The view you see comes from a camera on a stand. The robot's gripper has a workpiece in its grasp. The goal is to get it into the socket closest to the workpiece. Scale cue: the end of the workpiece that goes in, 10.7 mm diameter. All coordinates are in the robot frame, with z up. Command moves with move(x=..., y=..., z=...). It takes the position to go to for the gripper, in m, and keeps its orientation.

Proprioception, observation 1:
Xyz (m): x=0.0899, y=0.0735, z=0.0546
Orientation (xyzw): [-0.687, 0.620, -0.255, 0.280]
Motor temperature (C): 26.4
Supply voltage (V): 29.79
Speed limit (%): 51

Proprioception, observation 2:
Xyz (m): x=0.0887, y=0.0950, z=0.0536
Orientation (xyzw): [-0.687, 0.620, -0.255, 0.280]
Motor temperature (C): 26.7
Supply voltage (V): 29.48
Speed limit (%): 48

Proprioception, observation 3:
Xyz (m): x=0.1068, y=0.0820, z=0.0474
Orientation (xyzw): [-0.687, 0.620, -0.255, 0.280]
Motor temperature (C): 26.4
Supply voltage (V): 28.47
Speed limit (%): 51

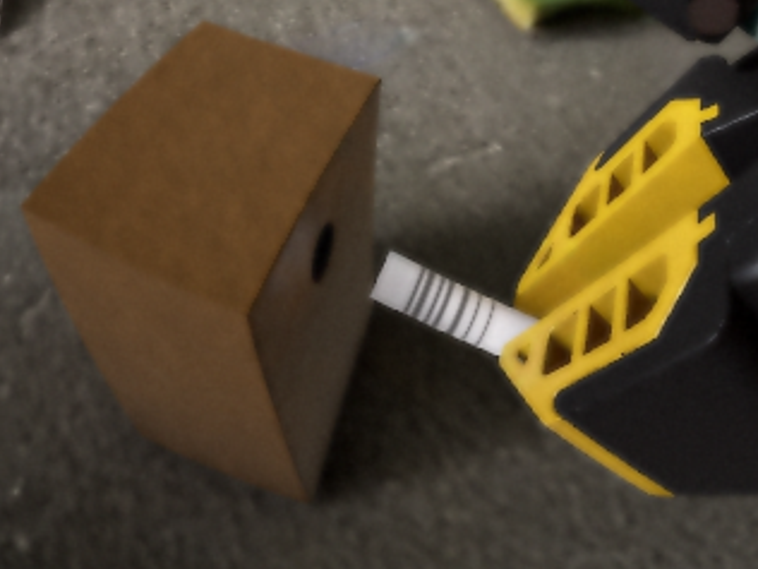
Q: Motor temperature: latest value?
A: 26.4 C
